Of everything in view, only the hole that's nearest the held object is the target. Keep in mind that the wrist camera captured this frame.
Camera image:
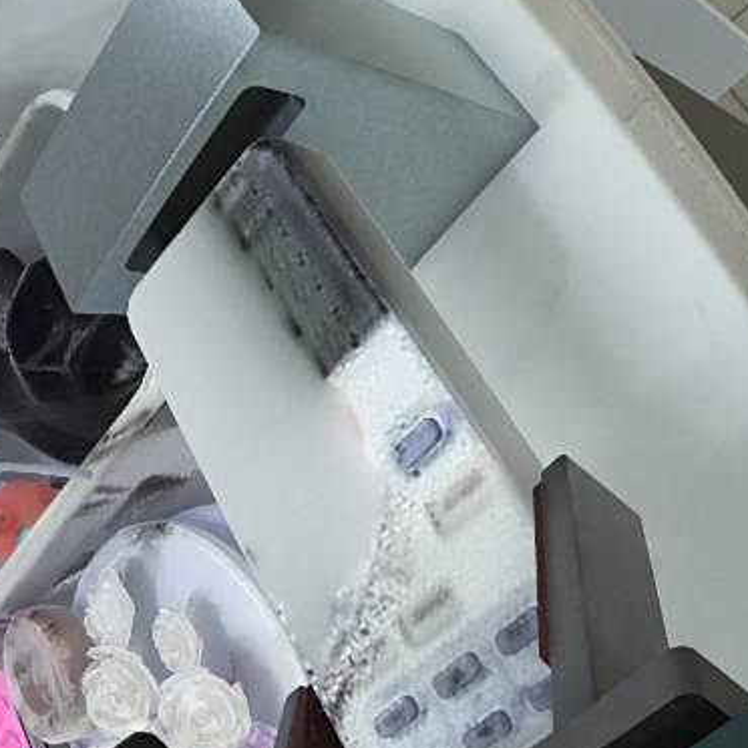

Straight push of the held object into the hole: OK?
No. Turn the held object 5° counterclockwise, as seen from its tail end. Shift the held object 4 mm right and 9 mm away from the camera. Then guide it straight in.
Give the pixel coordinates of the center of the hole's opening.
(211, 186)
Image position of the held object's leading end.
(212, 223)
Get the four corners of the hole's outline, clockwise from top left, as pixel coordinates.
(247, 82), (311, 99), (182, 275), (120, 270)
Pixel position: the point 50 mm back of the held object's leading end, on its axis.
(324, 410)
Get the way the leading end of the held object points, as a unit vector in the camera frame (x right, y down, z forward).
[-0.47, -0.81, 0.33]
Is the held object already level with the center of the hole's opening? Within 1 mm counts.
No
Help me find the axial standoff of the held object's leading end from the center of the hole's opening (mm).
16 mm
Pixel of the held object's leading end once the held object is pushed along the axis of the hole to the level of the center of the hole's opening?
(183, 173)
